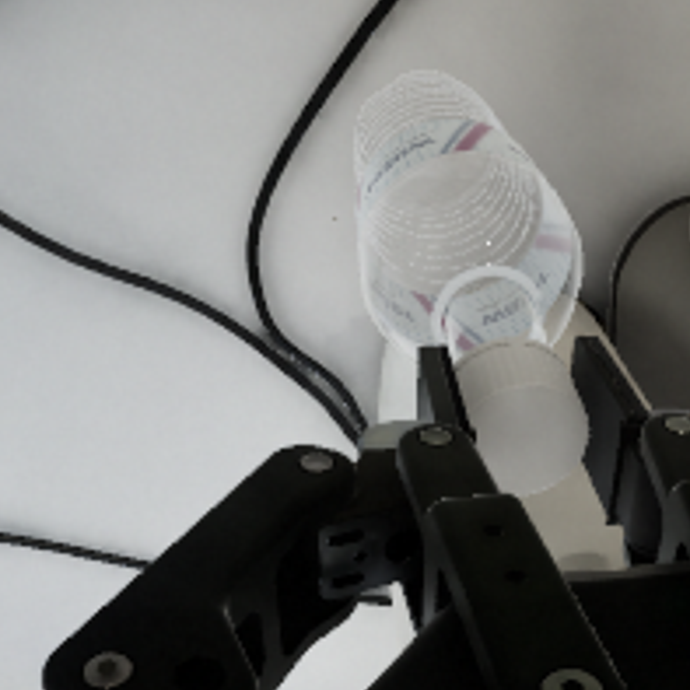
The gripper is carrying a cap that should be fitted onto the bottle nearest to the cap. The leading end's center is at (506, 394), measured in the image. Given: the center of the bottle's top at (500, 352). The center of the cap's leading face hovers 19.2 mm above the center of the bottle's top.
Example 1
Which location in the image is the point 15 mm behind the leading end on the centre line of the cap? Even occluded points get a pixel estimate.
(520, 435)
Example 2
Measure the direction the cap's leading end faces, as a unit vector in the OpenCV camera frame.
[-0.05, -0.46, 0.89]
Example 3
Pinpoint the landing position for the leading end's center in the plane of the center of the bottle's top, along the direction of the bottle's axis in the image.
(491, 349)
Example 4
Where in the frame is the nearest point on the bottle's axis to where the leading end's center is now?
(515, 398)
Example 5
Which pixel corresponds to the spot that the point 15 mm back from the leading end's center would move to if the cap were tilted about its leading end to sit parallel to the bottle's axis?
(519, 435)
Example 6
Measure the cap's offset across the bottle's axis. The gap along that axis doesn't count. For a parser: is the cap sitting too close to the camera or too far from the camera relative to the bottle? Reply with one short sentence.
It is too close to the camera.
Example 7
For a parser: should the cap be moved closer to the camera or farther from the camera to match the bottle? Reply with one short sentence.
It should be moved farther from the camera.
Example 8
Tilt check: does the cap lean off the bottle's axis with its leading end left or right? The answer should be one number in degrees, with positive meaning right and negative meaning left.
0
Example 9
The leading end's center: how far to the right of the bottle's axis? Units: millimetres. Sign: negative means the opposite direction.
-2
